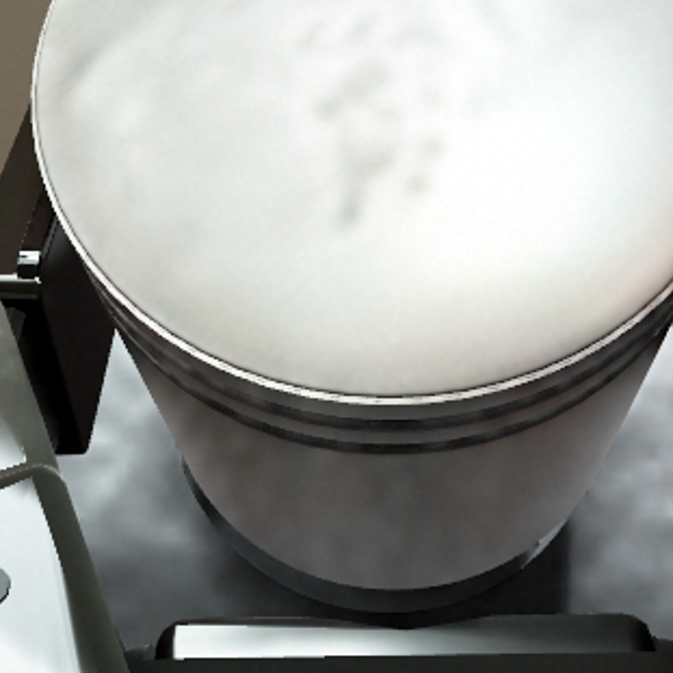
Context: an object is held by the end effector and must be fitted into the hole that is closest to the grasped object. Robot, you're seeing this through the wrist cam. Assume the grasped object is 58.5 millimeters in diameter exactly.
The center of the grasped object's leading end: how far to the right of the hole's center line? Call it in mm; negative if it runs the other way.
-0.3

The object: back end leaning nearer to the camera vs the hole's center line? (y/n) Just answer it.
No

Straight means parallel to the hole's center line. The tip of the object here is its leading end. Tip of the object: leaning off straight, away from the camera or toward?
Toward
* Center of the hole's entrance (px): [388, 389]
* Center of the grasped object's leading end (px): [394, 359]
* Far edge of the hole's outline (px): [441, 200]
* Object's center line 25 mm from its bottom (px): [393, 278]
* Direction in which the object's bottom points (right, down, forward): [0.00, 0.44, 0.90]
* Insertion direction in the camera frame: [-0.08, 0.38, 0.92]
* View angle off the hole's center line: 16°
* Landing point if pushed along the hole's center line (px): [386, 387]
